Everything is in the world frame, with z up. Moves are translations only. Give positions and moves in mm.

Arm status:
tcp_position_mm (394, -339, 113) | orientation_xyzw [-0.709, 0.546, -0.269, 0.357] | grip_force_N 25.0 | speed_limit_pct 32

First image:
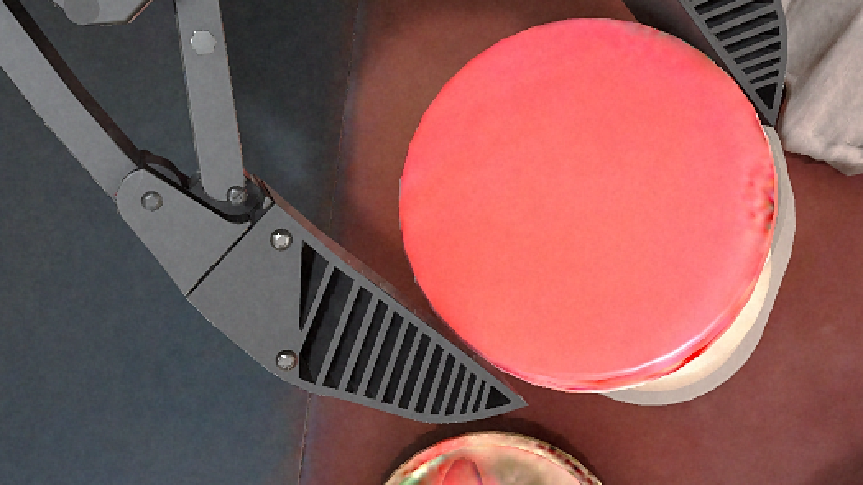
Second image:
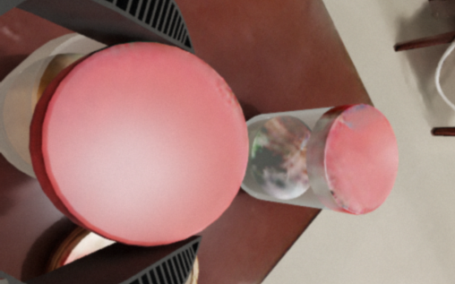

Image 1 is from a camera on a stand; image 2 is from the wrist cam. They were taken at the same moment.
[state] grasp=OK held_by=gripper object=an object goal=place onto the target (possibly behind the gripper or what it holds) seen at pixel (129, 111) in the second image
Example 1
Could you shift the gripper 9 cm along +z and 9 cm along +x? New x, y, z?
(484, -339, 203)
